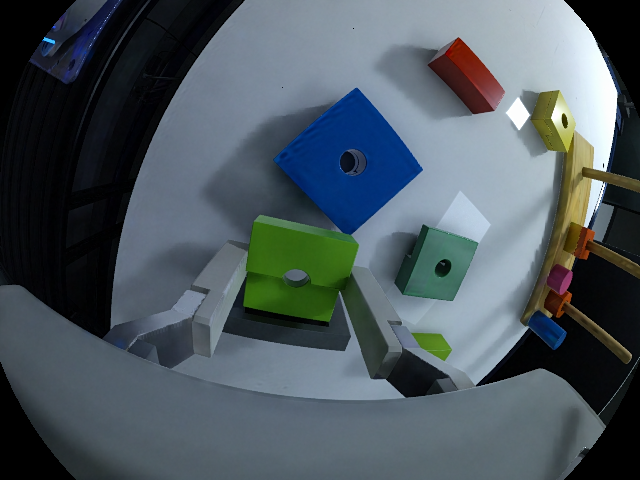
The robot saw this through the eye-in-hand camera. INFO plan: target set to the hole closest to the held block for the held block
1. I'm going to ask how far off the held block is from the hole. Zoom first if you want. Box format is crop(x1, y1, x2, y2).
crop(200, 190, 370, 360)
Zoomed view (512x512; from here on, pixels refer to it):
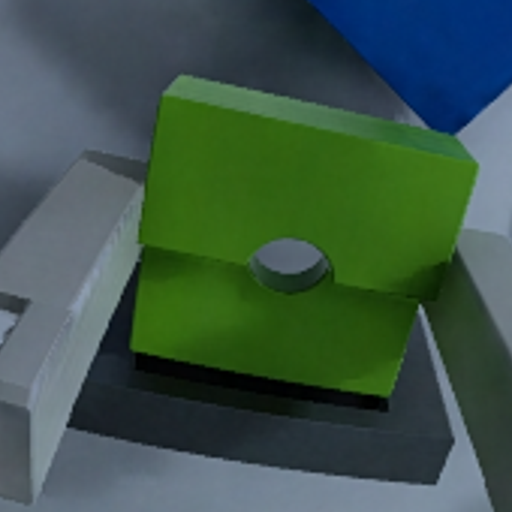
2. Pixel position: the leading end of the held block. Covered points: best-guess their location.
(261, 364)
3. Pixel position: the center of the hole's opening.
(260, 379)
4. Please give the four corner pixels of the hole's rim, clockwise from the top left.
(136, 342), (385, 385), (389, 412), (127, 368)
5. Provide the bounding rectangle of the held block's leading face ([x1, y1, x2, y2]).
[128, 327, 390, 397]
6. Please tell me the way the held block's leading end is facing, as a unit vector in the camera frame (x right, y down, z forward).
[-0.24, 0.94, 0.25]
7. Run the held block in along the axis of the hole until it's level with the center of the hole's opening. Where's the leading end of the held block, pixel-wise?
(258, 378)
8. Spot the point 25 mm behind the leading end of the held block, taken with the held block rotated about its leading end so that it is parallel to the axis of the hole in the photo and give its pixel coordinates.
(281, 271)
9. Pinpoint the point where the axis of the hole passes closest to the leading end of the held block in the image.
(263, 365)
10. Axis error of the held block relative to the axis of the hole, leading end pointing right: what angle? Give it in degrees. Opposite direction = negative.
-0.7
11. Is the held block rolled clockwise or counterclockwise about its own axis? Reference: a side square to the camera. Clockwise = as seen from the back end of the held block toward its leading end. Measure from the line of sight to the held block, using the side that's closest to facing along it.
counterclockwise
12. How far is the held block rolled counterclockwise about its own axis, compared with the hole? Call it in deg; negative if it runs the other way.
0.4
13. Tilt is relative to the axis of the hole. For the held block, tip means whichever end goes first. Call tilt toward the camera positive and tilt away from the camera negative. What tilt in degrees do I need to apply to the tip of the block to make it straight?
-2.9°
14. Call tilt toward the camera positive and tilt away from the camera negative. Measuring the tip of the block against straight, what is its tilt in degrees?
+2.9°
